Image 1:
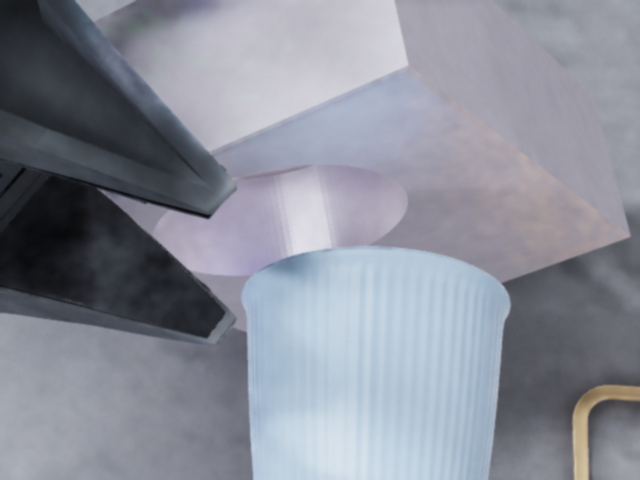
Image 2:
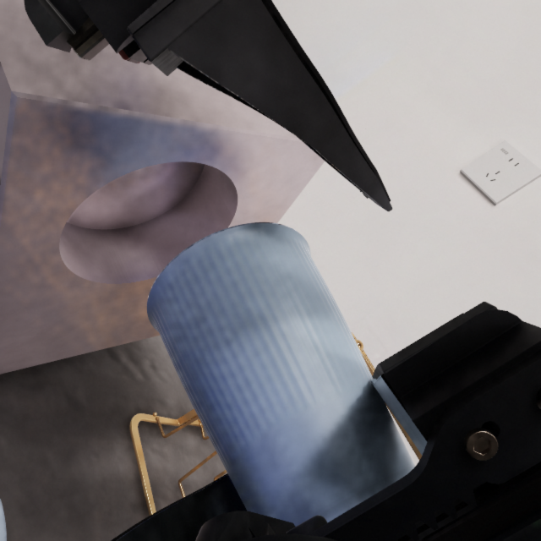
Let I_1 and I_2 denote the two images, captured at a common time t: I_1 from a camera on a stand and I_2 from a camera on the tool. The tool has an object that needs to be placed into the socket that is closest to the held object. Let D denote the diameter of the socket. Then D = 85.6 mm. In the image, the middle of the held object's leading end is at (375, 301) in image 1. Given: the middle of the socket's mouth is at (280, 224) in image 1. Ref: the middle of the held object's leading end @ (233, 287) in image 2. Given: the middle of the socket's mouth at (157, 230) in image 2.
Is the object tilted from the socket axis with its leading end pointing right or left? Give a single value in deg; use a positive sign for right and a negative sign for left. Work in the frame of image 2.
3

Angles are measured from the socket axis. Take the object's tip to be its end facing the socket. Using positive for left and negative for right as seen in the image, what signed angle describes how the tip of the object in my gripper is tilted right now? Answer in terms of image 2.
-3°

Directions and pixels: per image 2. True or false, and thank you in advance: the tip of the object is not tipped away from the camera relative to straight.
False

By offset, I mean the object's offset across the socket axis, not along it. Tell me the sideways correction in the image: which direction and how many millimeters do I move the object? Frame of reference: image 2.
Left, 19.8 mm

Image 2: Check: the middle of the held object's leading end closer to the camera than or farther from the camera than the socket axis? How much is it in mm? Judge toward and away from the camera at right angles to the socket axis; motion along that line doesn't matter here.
Farther, 19.0 mm

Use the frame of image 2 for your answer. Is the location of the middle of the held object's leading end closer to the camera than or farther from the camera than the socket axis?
Farther
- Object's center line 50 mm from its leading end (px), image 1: (370, 453)
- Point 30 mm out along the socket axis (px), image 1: (295, 307)
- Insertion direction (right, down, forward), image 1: [-0.17, -0.91, 0.38]
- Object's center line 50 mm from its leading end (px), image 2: (276, 374)
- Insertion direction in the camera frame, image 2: [-0.48, -0.79, 0.37]
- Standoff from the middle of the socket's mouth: 36.4 mm
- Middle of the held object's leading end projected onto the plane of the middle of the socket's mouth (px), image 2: (202, 231)
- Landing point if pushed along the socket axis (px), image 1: (355, 198)

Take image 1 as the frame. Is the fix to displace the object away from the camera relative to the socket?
Yes

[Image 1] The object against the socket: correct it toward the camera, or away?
away
